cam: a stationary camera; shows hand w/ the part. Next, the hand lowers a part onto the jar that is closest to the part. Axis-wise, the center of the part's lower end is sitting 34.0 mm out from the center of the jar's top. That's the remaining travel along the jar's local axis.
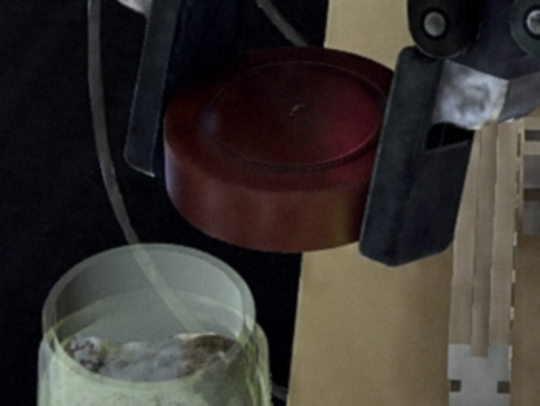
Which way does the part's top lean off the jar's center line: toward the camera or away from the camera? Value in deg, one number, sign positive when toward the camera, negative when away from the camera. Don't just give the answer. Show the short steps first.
If it were straight, the part would be seen about 49° from end-on
It's seen about 54° from end-on
Its top leans 54 - 49 = 5° away from the camera, so its bottom points toward the camera
So: -5
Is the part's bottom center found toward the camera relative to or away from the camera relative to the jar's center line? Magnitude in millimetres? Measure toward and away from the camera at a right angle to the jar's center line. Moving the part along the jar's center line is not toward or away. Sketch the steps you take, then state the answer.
Bottom at (295,175), jar at (148,315)
Gap along the axis ≈ 34.0 mm
Pushed straight on, it lands at (299,318)
Its miss has a component of 10.1 px toward the camera
Scale that way ≈ 3.83 px/mm
Offset = 10.1 / 3.83 = 2.6 mm
So: 2.6 mm toward
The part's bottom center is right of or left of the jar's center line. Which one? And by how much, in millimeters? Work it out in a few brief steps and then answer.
Bottom at (295,175), jar at (148,315)
Gap along the axis ≈ 34.0 mm
Pushed straight on, it lands at (299,318)
Its miss has a component of 150.9 px right
Scale that way ≈ 5.58 px/mm
Offset = 150.9 / 5.58 = 27.0 mm
So: 27.0 mm right
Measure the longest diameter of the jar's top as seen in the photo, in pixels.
214
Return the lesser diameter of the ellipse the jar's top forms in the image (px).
147
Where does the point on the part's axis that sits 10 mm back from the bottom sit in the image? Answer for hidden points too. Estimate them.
(294,128)
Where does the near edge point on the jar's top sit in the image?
(150,390)
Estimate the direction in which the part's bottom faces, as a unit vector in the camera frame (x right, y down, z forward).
[0.05, 0.83, 0.55]
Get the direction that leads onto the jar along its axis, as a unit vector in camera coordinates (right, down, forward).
[0.06, 0.77, 0.63]
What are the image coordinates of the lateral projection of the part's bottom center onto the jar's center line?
(139,172)
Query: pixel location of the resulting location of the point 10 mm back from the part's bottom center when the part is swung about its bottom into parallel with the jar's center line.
(293,132)
